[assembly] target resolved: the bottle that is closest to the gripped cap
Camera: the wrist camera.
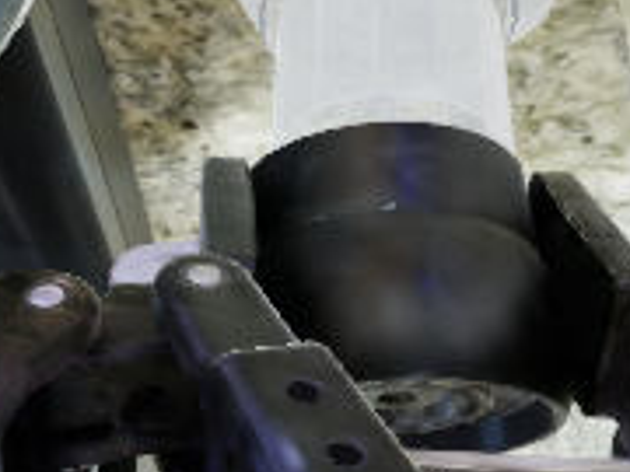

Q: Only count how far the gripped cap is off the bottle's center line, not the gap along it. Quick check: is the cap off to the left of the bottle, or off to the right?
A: It's off to the left.

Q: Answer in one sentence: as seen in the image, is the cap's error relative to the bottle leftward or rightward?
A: Its error is leftward.

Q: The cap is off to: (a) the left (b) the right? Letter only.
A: a

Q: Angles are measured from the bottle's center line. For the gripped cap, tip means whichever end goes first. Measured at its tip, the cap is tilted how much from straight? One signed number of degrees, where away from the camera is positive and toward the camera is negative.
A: -6°

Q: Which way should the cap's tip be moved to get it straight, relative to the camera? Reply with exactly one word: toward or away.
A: away

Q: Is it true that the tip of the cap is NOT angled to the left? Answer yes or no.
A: no

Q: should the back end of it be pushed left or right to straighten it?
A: left
